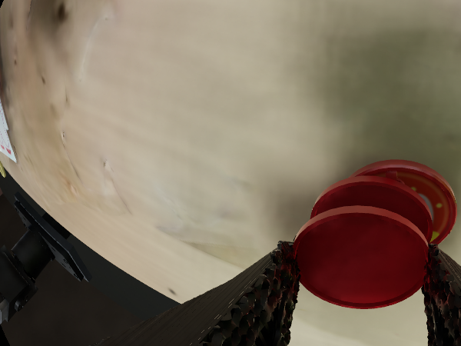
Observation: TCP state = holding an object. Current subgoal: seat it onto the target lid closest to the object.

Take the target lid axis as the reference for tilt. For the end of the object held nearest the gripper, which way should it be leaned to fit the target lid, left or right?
left
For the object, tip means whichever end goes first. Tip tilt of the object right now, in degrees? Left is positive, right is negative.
+3°
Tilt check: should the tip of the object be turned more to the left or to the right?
right
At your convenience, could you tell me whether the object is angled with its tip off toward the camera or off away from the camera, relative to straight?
Away
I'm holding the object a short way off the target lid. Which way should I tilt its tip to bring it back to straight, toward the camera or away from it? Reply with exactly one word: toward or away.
toward
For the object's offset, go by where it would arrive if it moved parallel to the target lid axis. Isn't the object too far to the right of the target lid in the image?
No
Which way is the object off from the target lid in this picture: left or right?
left
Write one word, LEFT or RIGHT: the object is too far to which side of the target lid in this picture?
LEFT
